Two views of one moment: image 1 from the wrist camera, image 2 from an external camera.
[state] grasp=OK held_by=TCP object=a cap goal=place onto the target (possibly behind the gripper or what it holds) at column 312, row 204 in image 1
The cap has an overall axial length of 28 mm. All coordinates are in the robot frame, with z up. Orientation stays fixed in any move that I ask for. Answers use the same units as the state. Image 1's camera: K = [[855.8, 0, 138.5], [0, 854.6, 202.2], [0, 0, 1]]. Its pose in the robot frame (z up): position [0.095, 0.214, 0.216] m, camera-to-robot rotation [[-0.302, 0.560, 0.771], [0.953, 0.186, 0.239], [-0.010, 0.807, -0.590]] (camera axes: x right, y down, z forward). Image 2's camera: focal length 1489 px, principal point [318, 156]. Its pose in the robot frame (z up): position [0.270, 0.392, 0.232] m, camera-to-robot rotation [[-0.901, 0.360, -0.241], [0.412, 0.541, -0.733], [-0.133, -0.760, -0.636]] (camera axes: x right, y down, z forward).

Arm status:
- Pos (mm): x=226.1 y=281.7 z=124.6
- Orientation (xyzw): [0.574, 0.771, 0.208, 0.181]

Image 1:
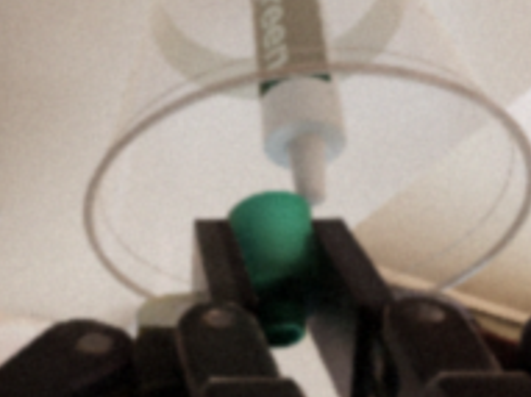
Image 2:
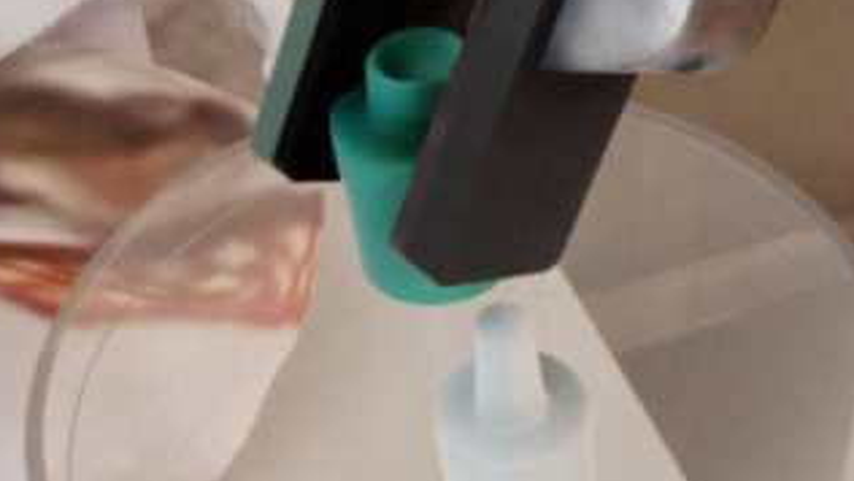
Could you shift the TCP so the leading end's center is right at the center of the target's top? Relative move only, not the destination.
x=-2.5 y=9.2 z=-2.9
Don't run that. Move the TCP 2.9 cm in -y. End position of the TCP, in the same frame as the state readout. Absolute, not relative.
x=226.1 y=252.7 z=124.6
